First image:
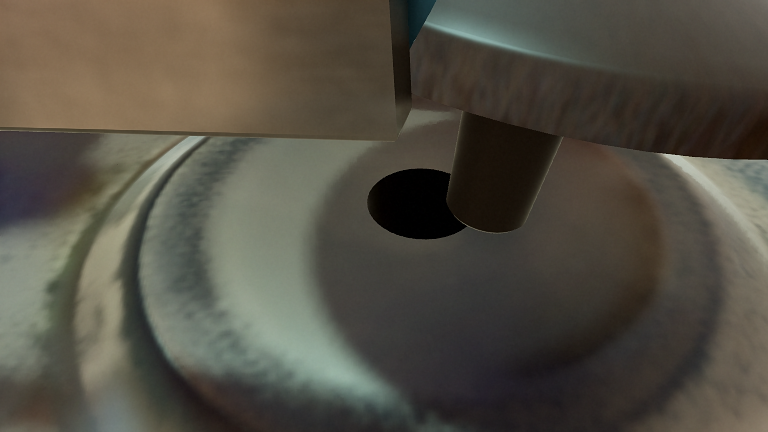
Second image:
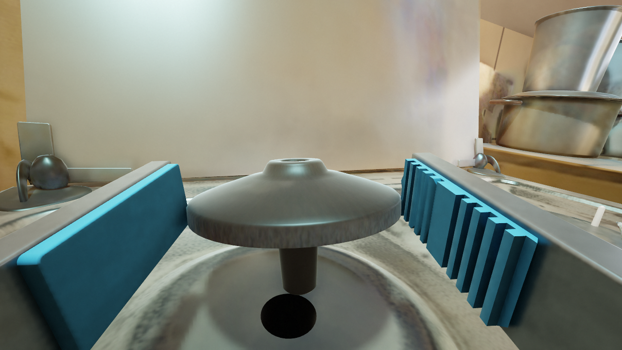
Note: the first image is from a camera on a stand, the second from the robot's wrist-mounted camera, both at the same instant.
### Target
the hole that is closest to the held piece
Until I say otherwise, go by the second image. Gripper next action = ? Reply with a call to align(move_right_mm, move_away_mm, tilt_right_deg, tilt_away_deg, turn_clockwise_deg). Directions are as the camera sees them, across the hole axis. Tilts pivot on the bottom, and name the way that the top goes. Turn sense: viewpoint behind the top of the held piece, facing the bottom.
align(-3.4, -12.2, 7, -7, 0)

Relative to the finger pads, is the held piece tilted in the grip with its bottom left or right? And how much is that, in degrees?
0°
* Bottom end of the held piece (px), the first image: (485, 210)
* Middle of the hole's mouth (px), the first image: (422, 201)
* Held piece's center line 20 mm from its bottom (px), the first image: (516, 108)
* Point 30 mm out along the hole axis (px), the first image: (428, 52)
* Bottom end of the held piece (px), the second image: (299, 285)
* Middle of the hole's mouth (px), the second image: (288, 313)
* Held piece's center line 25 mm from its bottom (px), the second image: (297, 229)
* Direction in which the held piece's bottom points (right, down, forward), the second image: [0.03, 0.99, 0.15]
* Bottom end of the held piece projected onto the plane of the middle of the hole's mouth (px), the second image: (299, 291)
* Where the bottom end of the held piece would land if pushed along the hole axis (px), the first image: (483, 223)

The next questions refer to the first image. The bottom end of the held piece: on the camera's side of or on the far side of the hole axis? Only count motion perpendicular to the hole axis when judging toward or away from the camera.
Camera's side

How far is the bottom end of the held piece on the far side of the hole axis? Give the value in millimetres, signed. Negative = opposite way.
-4.8
